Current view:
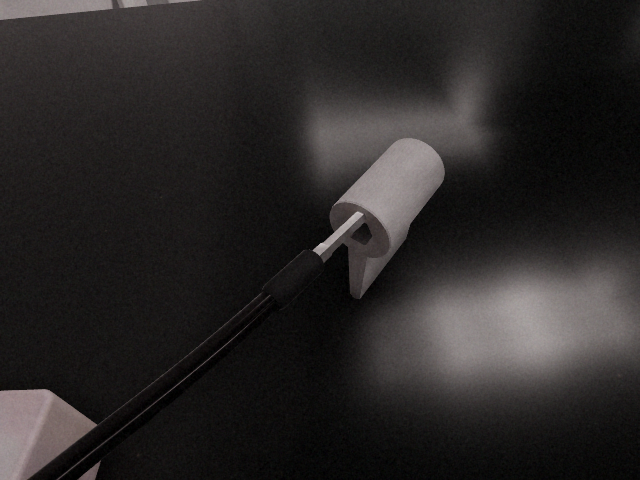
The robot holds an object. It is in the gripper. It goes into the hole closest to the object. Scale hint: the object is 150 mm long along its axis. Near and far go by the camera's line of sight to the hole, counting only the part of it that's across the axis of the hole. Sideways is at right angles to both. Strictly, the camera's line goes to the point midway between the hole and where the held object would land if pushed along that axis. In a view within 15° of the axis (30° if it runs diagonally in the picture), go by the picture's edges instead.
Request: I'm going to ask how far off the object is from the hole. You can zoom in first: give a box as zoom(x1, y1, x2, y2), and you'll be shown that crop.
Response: zoom(260, 130, 440, 310)
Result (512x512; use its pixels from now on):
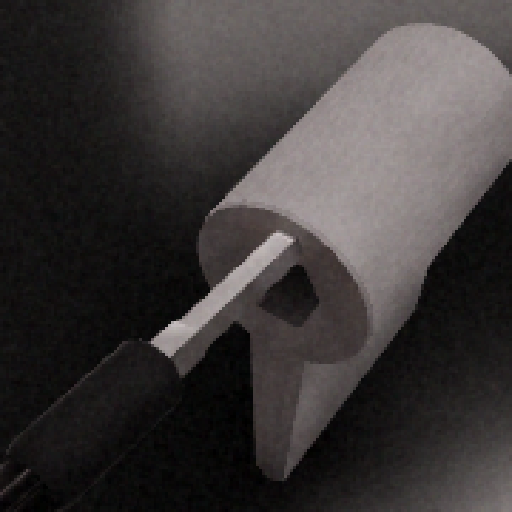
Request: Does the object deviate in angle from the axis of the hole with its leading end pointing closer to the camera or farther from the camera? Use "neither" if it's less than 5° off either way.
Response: neither
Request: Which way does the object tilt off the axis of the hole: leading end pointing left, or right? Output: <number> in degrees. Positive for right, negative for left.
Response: 5
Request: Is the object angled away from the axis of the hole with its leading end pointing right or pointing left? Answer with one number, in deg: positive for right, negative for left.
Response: 5
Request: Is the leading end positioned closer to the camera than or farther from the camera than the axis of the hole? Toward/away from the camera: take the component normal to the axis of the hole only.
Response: Closer
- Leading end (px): [291, 242]
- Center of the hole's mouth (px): [279, 287]
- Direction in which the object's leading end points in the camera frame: [0.64, -0.56, 0.52]
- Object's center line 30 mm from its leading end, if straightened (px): [96, 460]
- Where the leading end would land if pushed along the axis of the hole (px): [293, 239]
